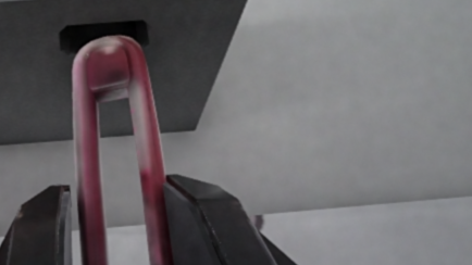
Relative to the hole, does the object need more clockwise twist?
Yes.
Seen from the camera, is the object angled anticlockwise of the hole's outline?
Yes
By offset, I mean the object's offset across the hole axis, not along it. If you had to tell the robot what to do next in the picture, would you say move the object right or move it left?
I'd say move it left.
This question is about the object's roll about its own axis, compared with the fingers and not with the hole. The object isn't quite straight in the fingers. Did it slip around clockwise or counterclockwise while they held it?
It slipped around counterclockwise, 13 degrees.
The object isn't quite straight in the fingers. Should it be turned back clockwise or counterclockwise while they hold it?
It should be turned back clockwise, 13 degrees.
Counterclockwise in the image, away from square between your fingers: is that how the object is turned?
Yes
